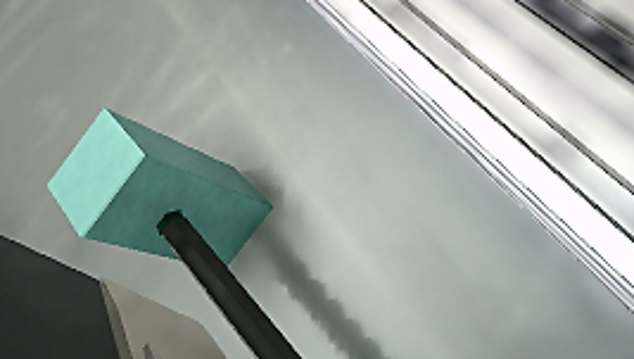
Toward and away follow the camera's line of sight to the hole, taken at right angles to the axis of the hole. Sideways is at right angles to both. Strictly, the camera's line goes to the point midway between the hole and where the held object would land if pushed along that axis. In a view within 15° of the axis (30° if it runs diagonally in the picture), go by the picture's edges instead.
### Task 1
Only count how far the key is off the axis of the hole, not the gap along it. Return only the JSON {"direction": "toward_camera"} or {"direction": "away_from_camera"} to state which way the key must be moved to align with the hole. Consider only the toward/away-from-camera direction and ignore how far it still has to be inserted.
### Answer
{"direction": "away_from_camera"}
